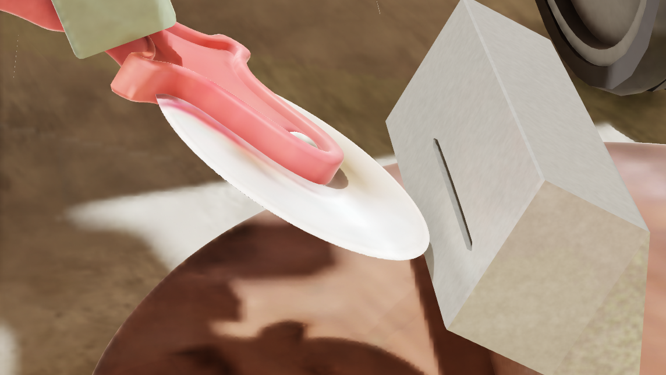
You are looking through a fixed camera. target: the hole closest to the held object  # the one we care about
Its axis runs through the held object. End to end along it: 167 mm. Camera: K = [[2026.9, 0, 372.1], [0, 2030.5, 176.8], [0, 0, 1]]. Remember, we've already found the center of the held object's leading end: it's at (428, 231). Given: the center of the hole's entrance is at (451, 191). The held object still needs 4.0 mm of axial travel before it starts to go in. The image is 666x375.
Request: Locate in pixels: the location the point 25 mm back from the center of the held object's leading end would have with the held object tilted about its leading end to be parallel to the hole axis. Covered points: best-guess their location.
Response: (333, 185)

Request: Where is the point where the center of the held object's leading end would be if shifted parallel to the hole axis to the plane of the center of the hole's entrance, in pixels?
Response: (443, 238)

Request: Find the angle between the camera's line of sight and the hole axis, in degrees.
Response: 70°

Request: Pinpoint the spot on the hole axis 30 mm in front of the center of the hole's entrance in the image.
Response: (340, 136)

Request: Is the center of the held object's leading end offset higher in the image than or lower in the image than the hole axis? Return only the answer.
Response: lower

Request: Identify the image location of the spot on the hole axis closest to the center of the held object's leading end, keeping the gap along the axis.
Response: (437, 183)

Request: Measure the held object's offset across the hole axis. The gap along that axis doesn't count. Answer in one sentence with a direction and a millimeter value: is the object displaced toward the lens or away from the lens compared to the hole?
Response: It is displaced 9 mm toward the lens.

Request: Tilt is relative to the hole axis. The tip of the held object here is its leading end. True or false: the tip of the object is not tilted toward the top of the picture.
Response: True

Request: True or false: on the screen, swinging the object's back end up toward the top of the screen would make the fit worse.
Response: True

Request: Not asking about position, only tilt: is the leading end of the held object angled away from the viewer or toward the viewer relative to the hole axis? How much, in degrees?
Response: toward, 1°

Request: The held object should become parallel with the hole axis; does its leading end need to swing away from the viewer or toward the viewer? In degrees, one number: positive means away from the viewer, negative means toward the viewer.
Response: 1

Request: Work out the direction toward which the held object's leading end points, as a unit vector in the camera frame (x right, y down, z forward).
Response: [0.84, 0.46, 0.28]
